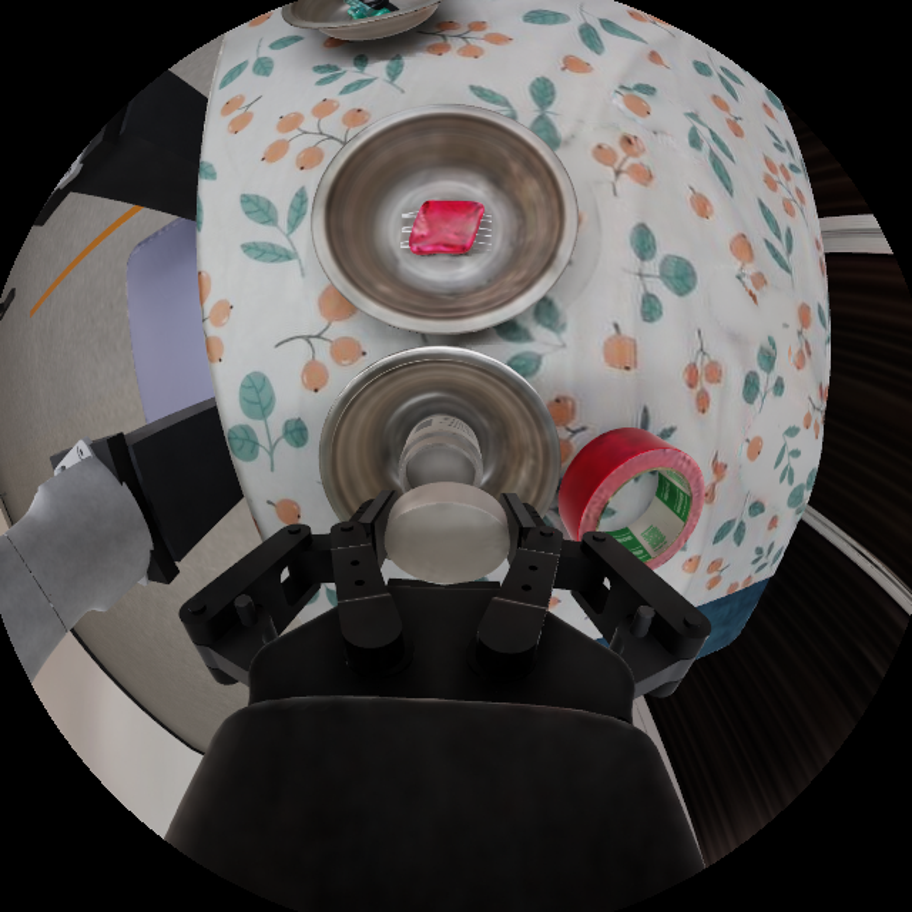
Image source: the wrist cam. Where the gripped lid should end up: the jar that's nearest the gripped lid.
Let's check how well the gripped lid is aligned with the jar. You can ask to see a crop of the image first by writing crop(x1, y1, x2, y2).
crop(330, 360, 530, 560)
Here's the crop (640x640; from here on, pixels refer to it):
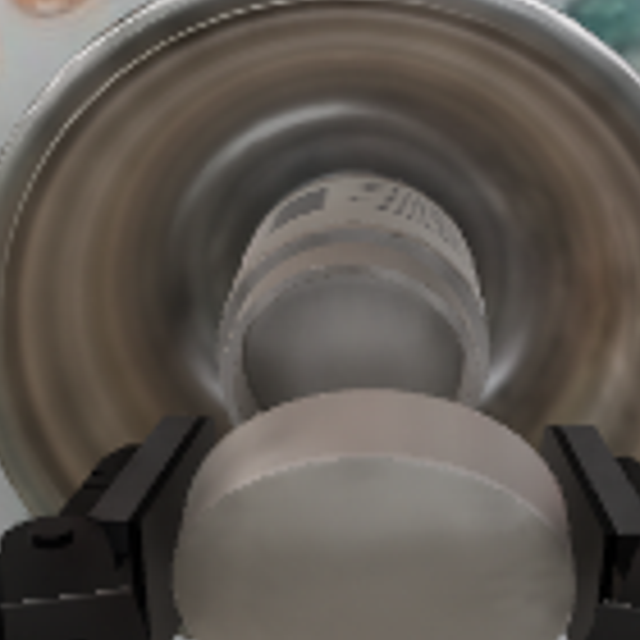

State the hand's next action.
Swing the gripped lid's tail end 12.9° to the near side, pivoting on its leading end. Move the gripped lid 0.46 cm left and 0.33 cm to the near side. Then guide it straight on.
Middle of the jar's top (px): x=351, y=386
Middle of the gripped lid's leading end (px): x=375, y=537
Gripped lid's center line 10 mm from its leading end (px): x=373, y=593
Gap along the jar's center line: 3.91 cm
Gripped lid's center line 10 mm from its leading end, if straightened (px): x=374, y=580
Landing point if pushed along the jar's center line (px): x=377, y=406
